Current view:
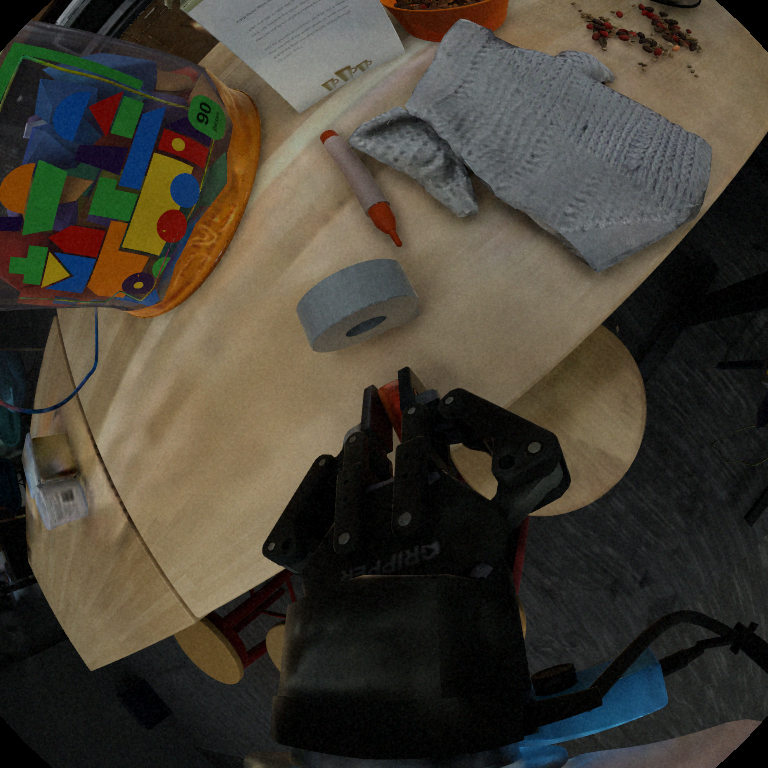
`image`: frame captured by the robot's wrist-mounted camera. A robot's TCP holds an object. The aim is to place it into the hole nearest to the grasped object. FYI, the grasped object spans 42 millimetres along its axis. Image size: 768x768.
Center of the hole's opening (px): [366, 326]
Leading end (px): [392, 383]
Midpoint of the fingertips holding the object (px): [395, 389]
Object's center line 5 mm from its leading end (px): [396, 391]
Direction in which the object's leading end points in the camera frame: [-0.40, -0.90, 0.18]
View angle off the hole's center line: 75°
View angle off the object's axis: 80°
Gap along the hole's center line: 33 mm
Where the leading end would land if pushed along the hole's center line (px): [368, 331]
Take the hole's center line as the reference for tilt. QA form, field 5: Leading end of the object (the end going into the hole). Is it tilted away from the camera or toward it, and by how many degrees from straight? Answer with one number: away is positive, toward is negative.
6°
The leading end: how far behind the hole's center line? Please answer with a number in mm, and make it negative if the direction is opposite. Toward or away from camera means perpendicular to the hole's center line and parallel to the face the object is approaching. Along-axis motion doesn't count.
14
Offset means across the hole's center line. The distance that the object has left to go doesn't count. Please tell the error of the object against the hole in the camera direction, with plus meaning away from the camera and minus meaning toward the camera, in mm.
+14 mm
